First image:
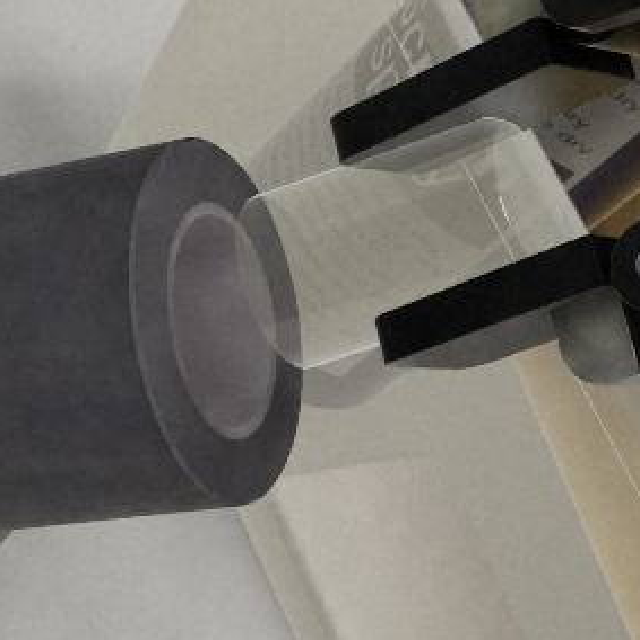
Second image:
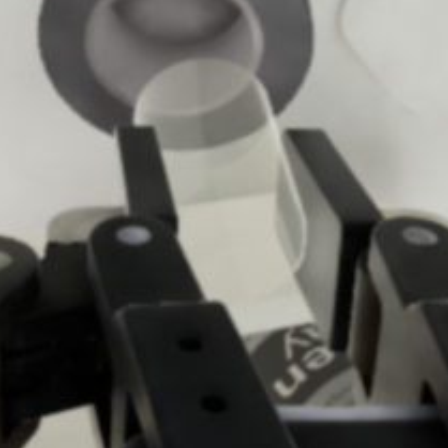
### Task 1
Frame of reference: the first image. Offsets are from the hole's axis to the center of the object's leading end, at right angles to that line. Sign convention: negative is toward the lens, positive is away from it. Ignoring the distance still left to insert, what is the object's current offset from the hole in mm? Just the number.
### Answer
15

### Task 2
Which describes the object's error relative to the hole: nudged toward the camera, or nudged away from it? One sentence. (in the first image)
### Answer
It's nudged away from the camera.

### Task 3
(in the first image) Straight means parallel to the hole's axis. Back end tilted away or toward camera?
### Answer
toward

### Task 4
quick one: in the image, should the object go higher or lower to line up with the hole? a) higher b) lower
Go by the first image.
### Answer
b

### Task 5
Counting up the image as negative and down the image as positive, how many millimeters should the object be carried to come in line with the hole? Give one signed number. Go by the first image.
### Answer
+4 mm

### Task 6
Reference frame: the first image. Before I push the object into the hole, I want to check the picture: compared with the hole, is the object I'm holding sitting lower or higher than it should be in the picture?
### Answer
higher

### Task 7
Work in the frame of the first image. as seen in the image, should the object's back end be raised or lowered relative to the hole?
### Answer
it should be lowered.

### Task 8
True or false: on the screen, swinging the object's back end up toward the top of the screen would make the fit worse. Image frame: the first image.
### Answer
True

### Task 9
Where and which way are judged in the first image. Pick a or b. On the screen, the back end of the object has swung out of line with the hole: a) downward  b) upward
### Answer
b
